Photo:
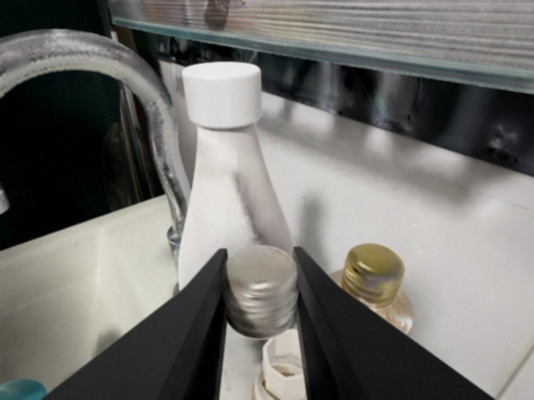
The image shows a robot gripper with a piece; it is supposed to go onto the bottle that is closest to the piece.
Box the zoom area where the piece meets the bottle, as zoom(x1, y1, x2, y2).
zoom(150, 200, 350, 400)
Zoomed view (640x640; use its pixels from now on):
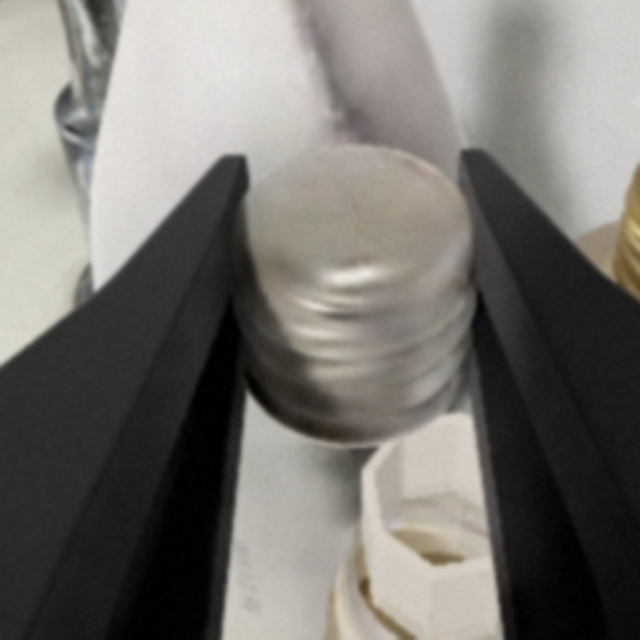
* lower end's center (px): (354, 341)
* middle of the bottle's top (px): (447, 489)
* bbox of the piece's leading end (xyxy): [238, 254, 470, 447]
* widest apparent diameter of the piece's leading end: 233 px
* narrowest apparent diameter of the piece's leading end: 192 px
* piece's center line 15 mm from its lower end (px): (355, 246)
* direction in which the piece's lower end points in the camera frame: [-0.02, 0.85, 0.53]
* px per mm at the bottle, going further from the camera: 8.2
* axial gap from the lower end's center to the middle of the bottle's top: 18.7 mm
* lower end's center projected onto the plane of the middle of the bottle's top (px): (356, 439)
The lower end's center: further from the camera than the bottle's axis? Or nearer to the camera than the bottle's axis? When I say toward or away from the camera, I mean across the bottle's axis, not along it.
further
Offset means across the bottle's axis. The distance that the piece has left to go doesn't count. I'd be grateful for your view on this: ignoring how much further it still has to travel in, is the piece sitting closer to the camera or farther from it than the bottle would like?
farther
